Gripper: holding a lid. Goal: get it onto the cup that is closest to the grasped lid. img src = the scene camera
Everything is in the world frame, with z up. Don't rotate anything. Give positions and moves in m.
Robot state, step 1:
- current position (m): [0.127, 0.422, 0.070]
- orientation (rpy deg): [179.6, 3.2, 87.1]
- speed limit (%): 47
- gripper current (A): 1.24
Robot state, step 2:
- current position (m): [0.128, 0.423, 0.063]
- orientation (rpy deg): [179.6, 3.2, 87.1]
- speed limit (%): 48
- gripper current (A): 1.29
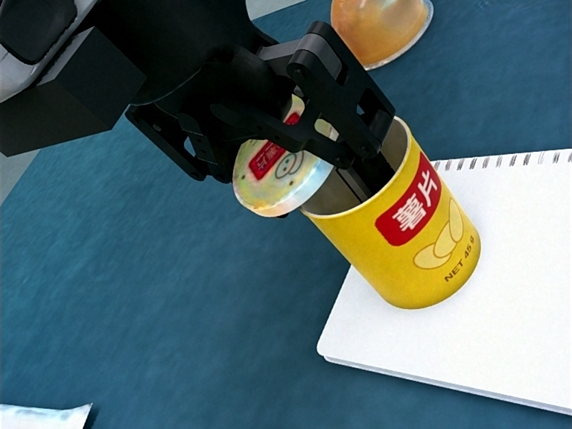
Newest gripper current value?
1.29 A
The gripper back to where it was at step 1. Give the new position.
[0.127, 0.422, 0.070]
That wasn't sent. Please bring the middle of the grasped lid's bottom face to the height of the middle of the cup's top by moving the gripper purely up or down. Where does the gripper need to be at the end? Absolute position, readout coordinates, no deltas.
[0.128, 0.423, 0.052]
